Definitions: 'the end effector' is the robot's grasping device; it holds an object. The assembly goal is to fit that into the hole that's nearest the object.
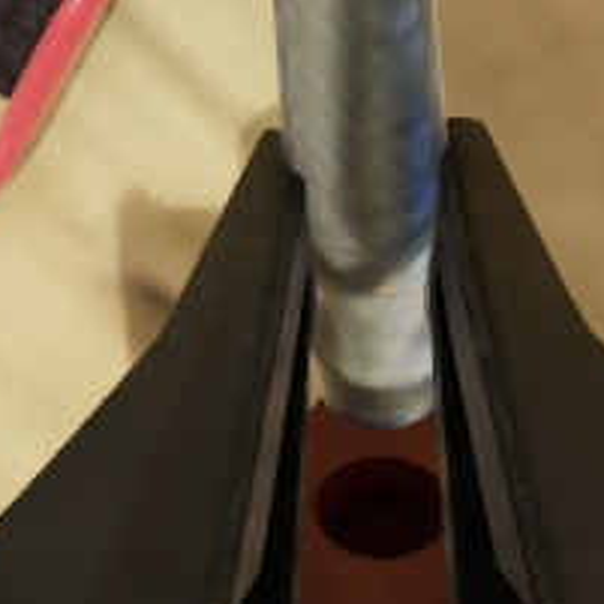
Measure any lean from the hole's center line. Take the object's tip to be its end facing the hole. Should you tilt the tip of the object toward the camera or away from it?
toward

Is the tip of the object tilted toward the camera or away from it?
away

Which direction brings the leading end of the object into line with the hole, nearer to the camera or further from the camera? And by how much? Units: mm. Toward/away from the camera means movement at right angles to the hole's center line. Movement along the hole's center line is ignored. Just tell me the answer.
3 mm nearer

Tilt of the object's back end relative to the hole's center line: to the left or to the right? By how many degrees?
3° left
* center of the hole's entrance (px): (381, 505)
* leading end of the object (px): (382, 375)
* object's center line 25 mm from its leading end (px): (373, 267)
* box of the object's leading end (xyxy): [316, 324, 447, 430]
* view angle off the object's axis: 30°
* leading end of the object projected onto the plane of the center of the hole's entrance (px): (377, 488)
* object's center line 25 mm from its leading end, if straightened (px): (387, 236)
